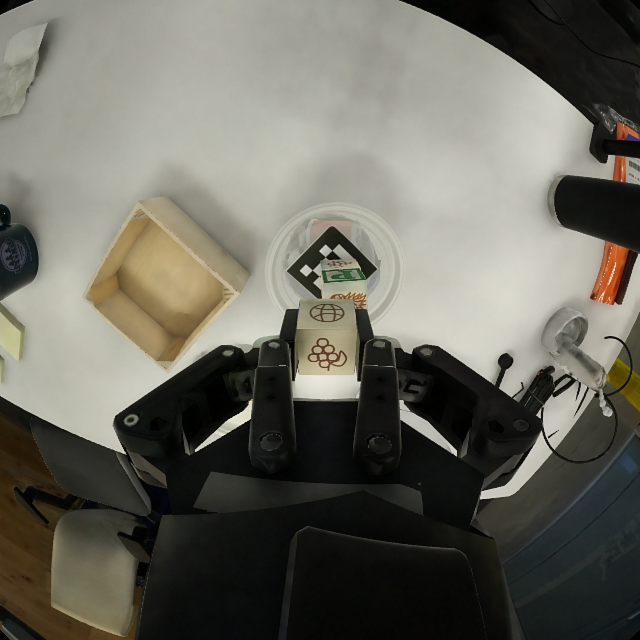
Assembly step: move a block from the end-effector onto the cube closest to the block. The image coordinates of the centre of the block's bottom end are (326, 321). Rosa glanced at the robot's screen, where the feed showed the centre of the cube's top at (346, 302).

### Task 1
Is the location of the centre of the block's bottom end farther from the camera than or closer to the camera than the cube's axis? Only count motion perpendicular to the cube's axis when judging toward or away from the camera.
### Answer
closer
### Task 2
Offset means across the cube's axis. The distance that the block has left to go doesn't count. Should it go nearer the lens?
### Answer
No
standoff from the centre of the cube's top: 32.1 mm
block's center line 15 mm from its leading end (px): (326, 336)
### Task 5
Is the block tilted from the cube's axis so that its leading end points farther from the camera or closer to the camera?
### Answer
closer
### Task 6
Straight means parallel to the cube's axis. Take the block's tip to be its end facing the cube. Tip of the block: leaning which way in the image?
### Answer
Right
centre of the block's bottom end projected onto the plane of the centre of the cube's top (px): (323, 300)
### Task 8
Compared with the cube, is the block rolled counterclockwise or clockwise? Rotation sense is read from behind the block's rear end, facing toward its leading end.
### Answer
clockwise
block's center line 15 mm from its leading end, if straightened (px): (328, 333)
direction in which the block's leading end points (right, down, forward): [0.01, -0.55, 0.84]
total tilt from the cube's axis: 8.6°
